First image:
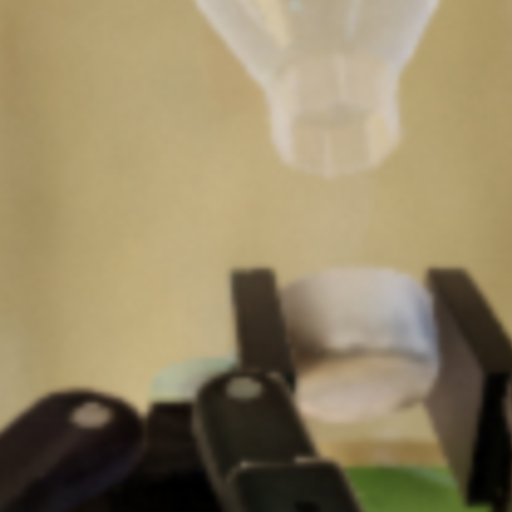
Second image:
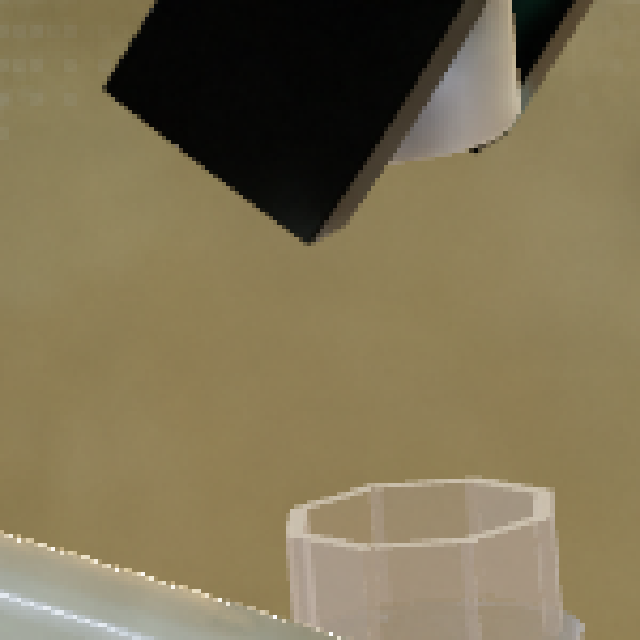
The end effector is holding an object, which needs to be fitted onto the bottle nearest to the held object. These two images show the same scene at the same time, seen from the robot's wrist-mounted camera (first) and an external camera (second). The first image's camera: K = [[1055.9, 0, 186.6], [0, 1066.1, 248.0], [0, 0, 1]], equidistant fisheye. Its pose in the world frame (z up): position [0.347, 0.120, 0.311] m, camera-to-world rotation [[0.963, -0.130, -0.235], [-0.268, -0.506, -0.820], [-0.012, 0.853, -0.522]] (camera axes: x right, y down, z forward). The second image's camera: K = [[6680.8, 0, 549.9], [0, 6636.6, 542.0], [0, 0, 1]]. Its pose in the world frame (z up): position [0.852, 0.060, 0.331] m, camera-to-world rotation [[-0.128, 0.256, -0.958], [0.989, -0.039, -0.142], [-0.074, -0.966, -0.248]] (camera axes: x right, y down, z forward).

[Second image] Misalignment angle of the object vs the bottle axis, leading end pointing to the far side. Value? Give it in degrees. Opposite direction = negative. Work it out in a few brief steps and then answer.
Leading end at (344, 135)
10 mm back along its center line: (336, 13)
If it were straight, that would be at (334, 13)
The difference has a component of 0.5 px to the near side
At about 2.1 px/mm, that's 0.5 / 2.1 = 0.2 mm
Its tail end leans asin(0.2 / 10) = 1° that way, so its leading end points to the far side
Final answer: 1
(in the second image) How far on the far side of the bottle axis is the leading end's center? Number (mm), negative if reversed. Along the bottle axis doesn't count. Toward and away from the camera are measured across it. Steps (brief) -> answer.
The second image: leading end at (344, 135), bottle at (419, 512)
The first image: leading end at (347, 309), bottle at (336, 139)
Let g be the gap along the axis, d the offset away from the second image's camera, and s the offset to the right in the second image
s ≈ -3.5 mm
In the second image it looks 30.9 mm out along the axis: 0.97 g + 0.24 d = 30.9
In the first image it looks -0.3 mm across the axis (right is positive): -0.96 d - 0.27 s = -0.3
Solving: g = 31.5 mm, d = 1.3 mm
Final answer: 1.3
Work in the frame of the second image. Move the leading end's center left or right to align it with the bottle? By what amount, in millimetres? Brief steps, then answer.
Leading end at (344, 135), bottle at (419, 512)
Gap along the axis ≈ 31.5 mm
Pushed straight on, it lands at (376, 512)
Its miss has a component of 43.0 px left
Scale that way ≈ 12.29 px/mm
Offset = 43.0 / 12.29 = 3.5 mm
Final answer: right, 3.5 mm
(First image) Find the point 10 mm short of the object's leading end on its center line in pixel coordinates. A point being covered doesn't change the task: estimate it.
(352, 364)
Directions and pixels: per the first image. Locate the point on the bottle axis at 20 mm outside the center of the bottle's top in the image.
(344, 236)
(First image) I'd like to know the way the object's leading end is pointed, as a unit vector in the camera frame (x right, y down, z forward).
[0.00, -0.84, 0.54]
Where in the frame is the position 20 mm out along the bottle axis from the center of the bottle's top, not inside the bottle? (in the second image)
(400, 274)
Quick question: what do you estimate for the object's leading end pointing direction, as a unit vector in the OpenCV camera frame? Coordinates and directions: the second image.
[0.06, 0.96, 0.27]
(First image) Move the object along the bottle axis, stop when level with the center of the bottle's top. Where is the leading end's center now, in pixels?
(335, 151)
